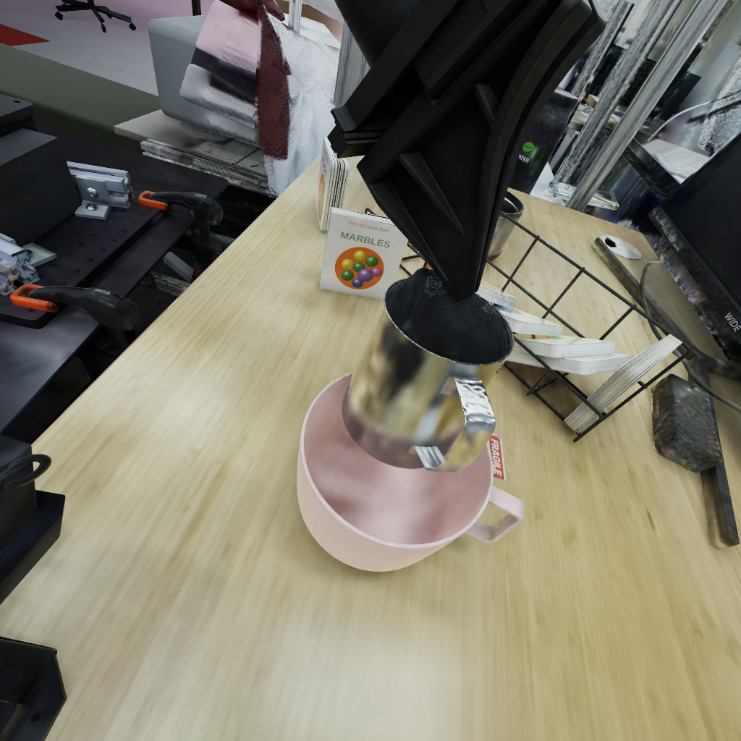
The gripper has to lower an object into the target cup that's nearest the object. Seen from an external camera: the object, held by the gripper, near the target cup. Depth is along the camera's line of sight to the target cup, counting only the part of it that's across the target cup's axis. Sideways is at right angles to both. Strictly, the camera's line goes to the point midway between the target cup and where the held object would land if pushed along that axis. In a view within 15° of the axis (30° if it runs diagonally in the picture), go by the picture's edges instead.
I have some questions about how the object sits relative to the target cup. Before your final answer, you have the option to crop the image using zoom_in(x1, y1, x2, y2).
zoom_in(160, 190, 580, 610)
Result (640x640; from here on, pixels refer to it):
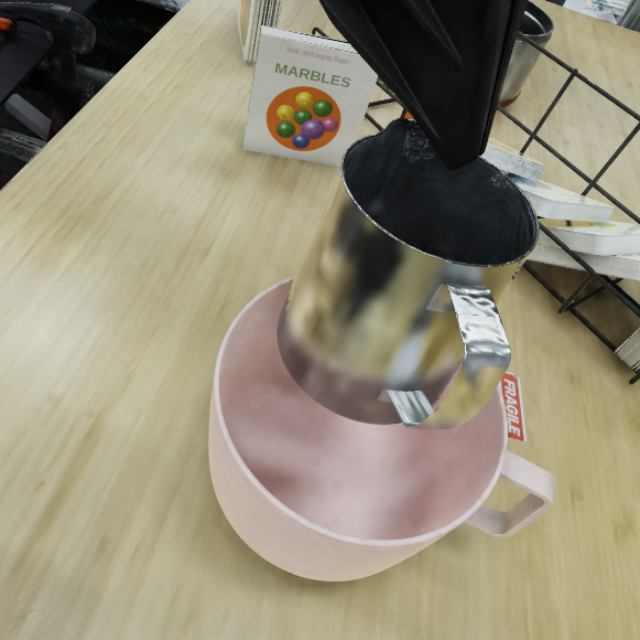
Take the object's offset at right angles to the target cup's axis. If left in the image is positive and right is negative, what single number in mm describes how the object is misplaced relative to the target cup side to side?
+8.5 mm
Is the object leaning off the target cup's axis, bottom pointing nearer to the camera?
Yes
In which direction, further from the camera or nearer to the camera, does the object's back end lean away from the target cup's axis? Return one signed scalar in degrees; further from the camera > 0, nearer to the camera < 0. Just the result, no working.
3
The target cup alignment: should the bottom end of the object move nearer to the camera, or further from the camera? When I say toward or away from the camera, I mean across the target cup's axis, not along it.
Nearer
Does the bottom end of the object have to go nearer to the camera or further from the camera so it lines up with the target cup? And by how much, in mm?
Nearer, 12.1 mm
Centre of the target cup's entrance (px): [366, 383]
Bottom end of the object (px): [363, 346]
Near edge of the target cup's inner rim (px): [298, 514]
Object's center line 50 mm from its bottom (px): [404, 264]
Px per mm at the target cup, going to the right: 2.4
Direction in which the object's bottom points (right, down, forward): [-0.25, 0.68, 0.69]
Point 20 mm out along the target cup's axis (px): [380, 358]
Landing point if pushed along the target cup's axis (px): [359, 353]
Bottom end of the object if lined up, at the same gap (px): [369, 377]
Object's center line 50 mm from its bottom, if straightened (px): [402, 270]
